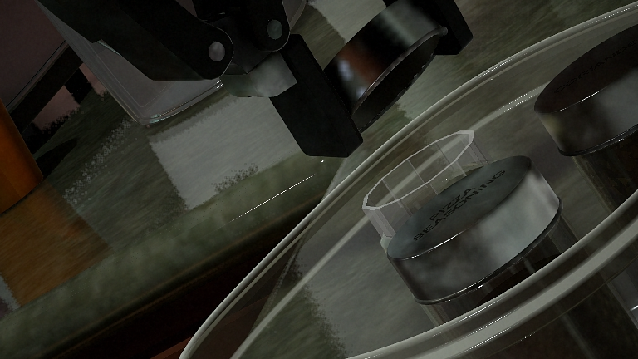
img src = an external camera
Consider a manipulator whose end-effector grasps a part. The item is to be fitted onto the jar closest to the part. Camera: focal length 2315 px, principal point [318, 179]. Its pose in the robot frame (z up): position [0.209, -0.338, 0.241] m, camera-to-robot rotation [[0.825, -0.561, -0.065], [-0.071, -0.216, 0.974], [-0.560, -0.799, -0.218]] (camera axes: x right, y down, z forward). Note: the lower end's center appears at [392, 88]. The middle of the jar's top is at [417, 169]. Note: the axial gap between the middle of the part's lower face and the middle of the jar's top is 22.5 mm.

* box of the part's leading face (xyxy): [335, 28, 448, 146]
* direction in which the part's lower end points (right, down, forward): [0.71, 0.69, -0.16]
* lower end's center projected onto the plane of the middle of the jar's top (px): [437, 153]

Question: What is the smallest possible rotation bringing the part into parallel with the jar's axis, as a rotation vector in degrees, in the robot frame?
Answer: [21, 12, 0]

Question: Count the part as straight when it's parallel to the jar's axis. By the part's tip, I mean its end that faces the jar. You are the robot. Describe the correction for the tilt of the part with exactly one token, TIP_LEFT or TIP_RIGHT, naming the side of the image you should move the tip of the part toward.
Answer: TIP_LEFT

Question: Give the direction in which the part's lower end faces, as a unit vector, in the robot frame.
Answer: [0.21, -0.35, -0.91]

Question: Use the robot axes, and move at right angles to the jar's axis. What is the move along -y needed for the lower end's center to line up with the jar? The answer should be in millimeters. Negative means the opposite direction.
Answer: 3.2

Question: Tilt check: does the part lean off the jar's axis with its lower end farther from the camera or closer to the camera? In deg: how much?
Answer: closer, 21°

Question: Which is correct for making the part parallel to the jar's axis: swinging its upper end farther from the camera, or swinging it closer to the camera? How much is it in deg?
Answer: closer, 21°

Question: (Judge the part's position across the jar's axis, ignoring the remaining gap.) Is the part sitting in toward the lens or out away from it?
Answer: out

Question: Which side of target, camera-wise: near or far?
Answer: Far.
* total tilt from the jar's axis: 24°
